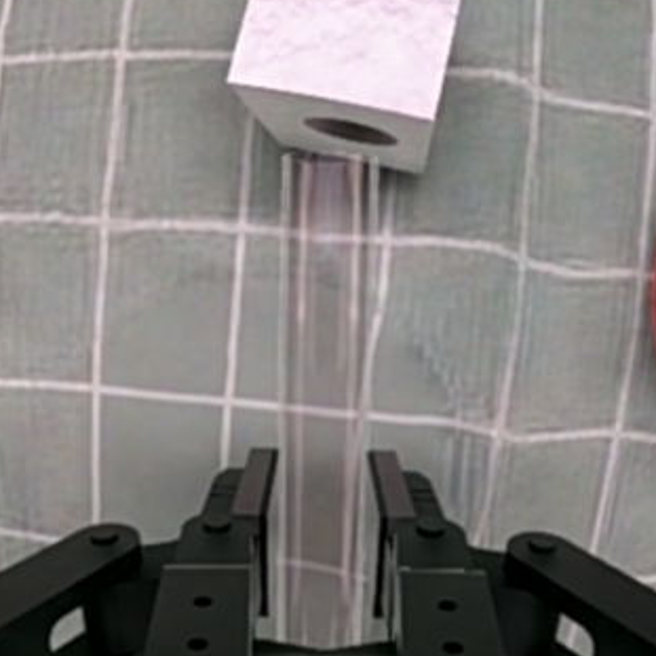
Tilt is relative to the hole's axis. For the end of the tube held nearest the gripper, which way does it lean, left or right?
right
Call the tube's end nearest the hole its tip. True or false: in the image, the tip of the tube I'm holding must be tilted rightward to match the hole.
True
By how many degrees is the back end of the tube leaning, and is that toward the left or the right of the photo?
11°, toward the right.
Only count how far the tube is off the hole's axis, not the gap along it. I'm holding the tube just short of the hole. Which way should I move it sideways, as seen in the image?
Right.
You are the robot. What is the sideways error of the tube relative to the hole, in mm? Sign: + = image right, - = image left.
-2.9 mm
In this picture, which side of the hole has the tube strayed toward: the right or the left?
It has strayed toward the left.
